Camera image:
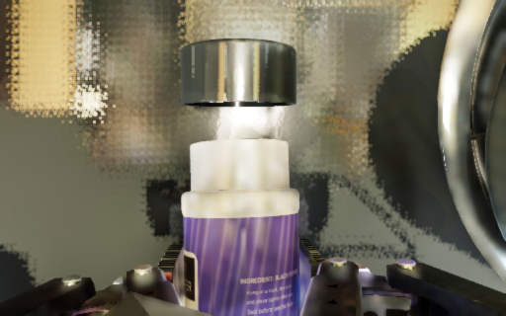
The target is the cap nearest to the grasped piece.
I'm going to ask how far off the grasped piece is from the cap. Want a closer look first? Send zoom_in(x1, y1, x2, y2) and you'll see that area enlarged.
zoom_in(90, 26, 380, 316)
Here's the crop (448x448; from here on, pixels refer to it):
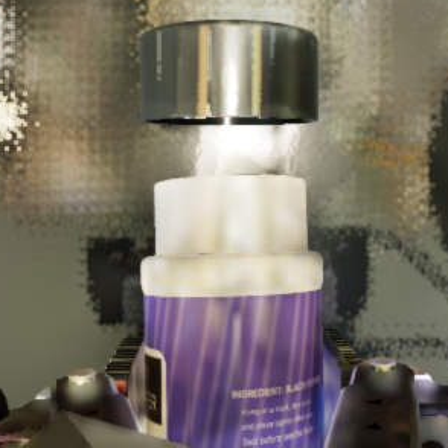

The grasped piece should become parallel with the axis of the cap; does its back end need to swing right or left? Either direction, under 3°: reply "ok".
ok

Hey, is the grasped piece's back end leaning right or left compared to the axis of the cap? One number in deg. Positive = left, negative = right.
-1.2

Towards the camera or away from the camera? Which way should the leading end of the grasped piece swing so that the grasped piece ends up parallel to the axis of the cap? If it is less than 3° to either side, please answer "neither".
towards

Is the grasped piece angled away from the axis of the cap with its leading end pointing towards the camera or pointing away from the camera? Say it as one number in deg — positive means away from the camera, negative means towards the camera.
9.5

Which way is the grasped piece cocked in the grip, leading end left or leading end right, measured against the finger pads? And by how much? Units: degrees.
0.7° right
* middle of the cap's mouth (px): [229, 121]
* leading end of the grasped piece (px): [230, 183]
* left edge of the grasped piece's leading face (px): [154, 185]
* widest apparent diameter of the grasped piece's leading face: 150 px
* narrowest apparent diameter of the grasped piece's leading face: 17 px
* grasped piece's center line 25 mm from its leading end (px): [232, 281]
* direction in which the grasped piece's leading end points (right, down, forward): [-0.03, -1.00, 0.08]
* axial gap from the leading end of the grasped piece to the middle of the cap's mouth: 0.0156 m
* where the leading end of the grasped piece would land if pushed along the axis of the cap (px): [230, 121]
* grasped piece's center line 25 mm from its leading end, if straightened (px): [230, 279]
